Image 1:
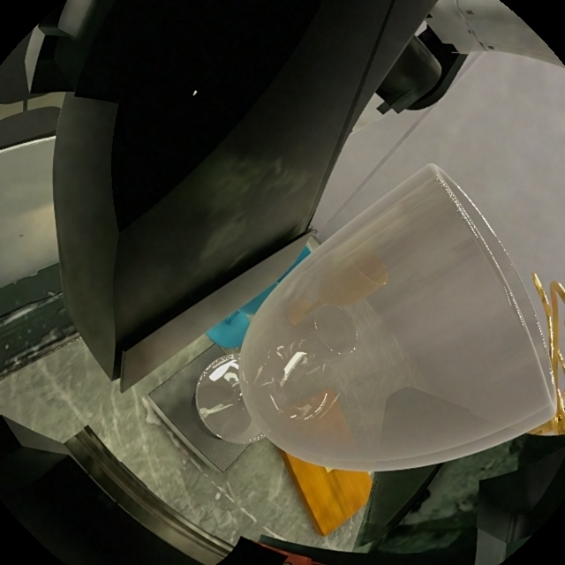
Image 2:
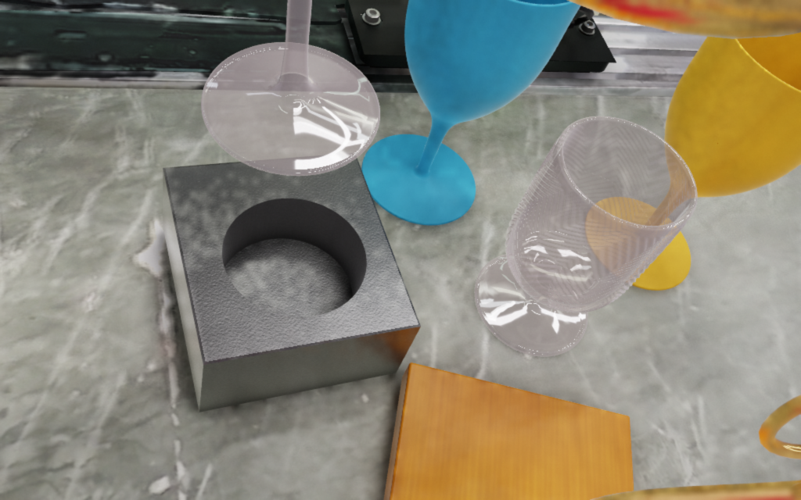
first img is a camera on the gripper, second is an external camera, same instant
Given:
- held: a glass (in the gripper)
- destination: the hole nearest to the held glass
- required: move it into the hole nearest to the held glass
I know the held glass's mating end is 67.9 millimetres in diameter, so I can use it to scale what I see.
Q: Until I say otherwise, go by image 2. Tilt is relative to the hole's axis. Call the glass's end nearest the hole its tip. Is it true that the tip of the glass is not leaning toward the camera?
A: Yes
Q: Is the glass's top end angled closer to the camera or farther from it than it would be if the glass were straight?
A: It's angled closer to the camera.
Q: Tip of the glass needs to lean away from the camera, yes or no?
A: No
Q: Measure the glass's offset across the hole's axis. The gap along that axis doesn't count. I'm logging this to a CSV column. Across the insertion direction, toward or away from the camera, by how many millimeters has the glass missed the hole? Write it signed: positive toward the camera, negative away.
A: -1.8
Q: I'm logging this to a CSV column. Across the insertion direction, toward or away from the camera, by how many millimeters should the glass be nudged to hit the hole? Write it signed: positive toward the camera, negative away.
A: 1.8
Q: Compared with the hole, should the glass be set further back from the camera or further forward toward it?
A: Further forward
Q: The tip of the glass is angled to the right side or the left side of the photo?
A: It is angled to the right side.
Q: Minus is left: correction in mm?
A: 14.2 mm
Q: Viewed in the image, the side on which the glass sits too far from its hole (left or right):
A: Left
